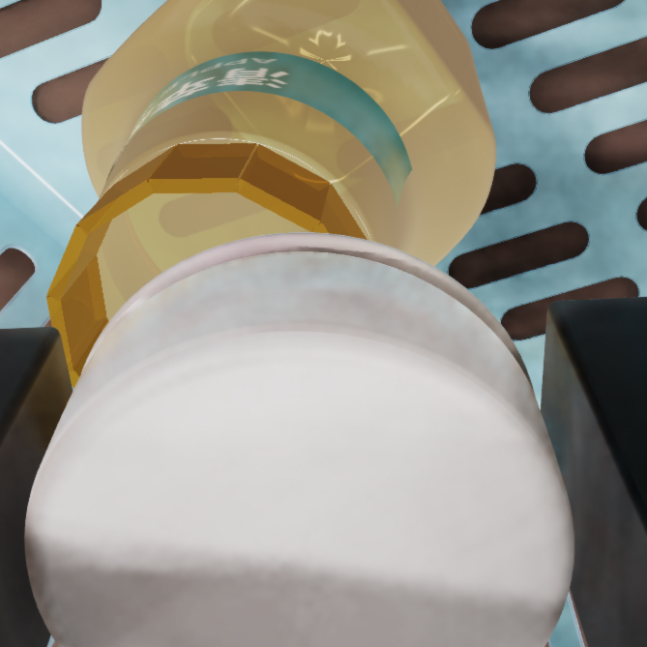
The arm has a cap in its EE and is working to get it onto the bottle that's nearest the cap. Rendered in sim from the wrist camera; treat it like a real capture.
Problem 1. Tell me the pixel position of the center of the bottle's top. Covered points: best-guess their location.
x=209, y=334
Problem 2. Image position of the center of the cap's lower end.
x=306, y=448
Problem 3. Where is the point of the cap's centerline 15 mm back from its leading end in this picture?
x=300, y=564
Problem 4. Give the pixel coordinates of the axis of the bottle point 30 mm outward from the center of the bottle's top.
x=131, y=515
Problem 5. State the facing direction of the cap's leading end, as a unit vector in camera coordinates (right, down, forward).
[0.00, -0.46, 0.89]
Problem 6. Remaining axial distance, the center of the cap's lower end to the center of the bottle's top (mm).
17.2 mm
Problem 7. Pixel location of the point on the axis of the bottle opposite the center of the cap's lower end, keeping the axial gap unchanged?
x=171, y=423
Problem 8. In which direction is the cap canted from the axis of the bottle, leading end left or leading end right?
Left
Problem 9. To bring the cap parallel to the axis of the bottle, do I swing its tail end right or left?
Left
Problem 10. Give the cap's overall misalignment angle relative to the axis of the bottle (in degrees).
4 deg
